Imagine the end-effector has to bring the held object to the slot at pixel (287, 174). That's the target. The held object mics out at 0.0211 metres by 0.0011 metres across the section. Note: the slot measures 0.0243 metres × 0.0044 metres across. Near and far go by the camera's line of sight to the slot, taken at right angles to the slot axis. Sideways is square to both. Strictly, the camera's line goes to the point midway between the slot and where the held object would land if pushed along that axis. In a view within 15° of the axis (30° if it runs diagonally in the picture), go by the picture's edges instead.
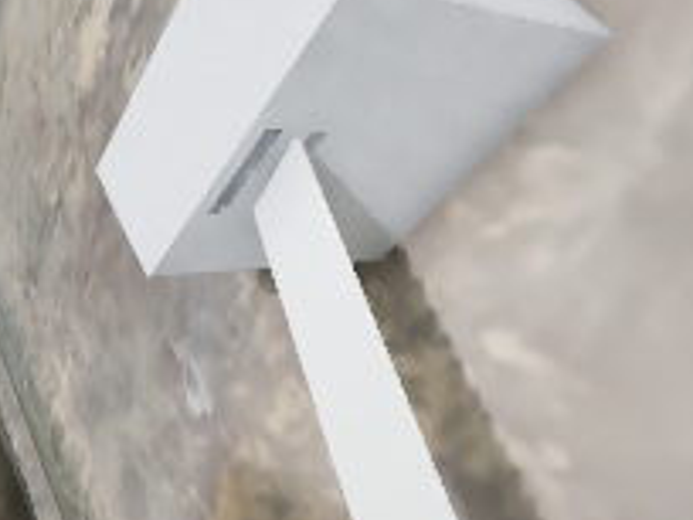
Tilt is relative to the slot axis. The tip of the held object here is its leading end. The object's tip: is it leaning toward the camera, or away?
away

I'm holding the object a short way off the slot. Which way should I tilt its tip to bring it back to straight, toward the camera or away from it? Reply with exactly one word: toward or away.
toward

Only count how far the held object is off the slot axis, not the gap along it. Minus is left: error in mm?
-2.2 mm

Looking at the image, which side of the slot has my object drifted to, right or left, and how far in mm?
Left, 2.2 mm

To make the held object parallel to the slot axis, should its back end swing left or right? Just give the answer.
Right

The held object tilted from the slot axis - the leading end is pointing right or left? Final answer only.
Right
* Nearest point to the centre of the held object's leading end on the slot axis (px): [292, 182]
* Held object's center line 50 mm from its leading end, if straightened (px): [417, 386]
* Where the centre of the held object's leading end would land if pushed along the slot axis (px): [269, 168]
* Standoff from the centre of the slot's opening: 2.2 mm
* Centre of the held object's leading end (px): [275, 176]
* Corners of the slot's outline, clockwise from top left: [312, 131], [328, 132], [264, 213], [250, 213]

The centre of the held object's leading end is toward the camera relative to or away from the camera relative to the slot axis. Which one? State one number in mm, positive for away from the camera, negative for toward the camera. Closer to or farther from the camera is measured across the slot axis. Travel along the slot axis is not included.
-6.0

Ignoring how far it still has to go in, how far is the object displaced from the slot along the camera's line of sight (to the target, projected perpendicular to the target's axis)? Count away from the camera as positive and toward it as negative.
-6.0 mm
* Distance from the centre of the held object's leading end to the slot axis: 6.3 mm
